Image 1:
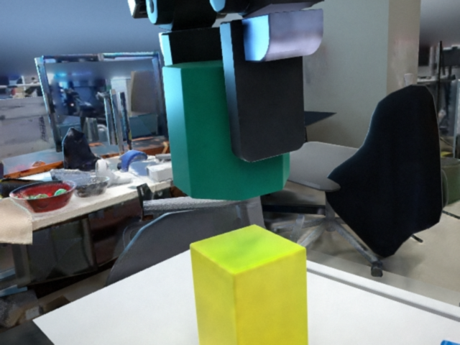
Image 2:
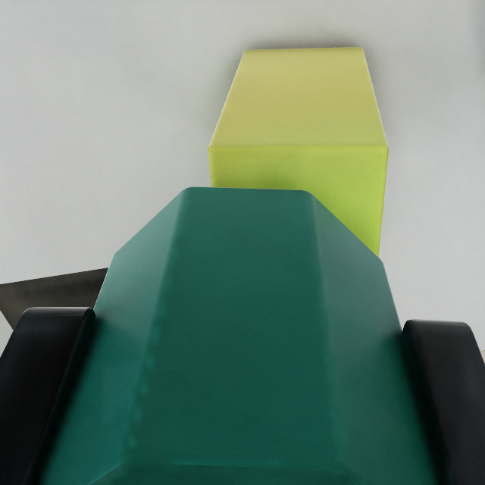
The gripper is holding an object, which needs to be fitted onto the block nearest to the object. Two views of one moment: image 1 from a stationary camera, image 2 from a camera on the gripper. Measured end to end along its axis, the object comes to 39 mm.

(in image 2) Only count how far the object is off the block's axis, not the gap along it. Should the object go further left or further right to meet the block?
right

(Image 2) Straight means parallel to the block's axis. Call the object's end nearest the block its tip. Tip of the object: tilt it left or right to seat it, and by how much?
Right by 4.1°

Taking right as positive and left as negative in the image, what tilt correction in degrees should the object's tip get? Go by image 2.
4.1°
